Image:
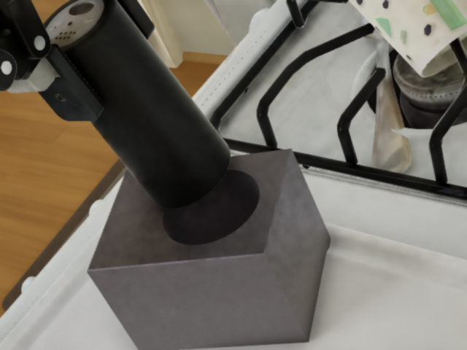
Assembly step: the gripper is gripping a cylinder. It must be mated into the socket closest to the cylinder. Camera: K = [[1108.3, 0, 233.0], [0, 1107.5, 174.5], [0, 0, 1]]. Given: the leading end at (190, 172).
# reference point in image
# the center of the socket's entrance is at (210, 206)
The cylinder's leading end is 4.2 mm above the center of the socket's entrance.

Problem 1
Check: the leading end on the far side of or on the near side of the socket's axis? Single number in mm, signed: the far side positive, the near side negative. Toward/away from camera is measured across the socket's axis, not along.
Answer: 22.2

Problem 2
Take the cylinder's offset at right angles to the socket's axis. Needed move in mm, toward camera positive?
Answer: 22.2 mm

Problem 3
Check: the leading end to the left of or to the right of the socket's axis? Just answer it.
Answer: Left

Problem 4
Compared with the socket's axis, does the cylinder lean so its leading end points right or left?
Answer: Right

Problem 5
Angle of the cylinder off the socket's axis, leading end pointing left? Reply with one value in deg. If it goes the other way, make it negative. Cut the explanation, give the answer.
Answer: -8

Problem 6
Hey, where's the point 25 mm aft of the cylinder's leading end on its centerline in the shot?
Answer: (161, 135)

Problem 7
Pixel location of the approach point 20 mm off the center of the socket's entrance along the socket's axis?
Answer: (193, 173)

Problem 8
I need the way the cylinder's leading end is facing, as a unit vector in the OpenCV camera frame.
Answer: [0.48, 0.64, 0.61]

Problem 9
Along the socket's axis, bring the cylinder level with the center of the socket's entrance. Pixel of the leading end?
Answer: (193, 179)
